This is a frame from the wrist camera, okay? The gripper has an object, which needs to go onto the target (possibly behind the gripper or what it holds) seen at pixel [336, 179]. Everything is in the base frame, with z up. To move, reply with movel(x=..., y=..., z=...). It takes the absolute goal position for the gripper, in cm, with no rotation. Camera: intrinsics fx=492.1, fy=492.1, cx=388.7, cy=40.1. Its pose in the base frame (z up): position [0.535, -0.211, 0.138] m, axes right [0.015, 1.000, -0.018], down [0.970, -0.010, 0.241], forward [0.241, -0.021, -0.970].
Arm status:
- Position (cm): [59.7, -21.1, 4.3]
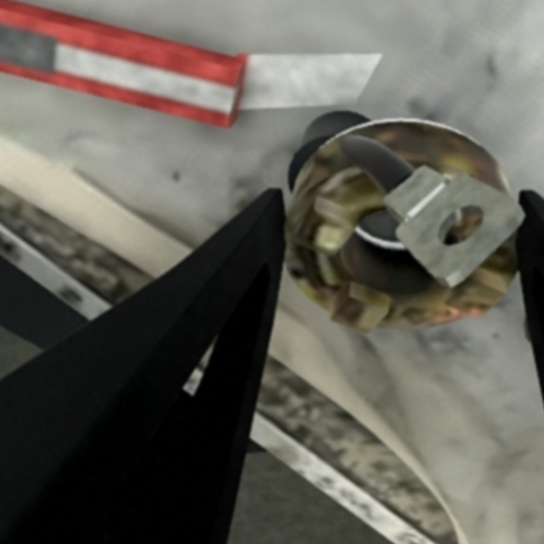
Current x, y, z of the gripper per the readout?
[59.7, -21.1, 4.3]

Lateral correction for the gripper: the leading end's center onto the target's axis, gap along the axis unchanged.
movel(x=59.5, y=-22.8, z=4.3)
